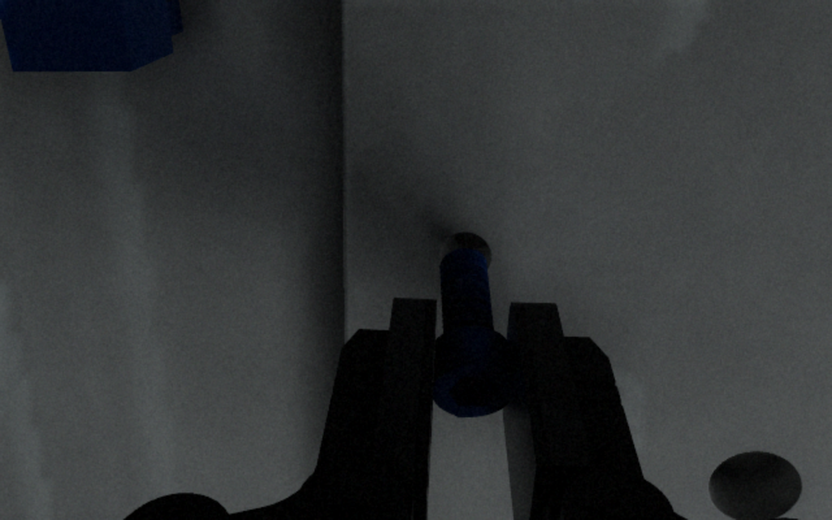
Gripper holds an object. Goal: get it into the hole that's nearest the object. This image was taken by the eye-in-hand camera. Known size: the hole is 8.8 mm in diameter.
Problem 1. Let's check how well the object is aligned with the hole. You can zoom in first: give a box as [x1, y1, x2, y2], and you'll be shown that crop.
[370, 110, 640, 380]
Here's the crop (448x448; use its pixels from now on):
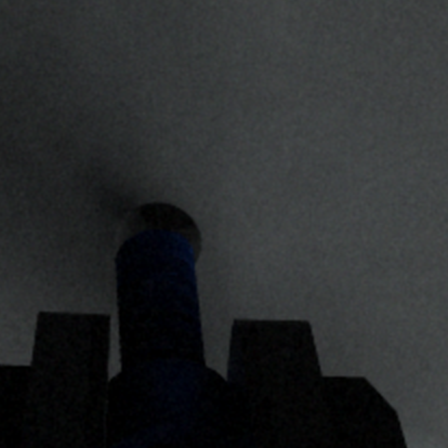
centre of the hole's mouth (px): [158, 242]
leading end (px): [154, 256]
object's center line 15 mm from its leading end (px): [162, 361]
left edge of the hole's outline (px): [118, 231]
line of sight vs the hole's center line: 24.7°
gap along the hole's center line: 0.47 cm
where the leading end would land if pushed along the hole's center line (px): [158, 238]
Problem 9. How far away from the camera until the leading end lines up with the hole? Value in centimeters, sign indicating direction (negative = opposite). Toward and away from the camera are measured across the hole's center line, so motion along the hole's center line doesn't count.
0.04
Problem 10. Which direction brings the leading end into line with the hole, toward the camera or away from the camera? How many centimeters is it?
0.04 cm away
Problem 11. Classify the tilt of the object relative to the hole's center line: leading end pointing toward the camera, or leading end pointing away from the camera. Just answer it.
toward
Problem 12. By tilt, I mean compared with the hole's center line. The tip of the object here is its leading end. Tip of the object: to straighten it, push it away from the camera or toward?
Away
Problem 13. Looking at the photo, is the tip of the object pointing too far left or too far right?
It's pointing too far left.
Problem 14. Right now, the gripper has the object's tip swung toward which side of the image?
Left
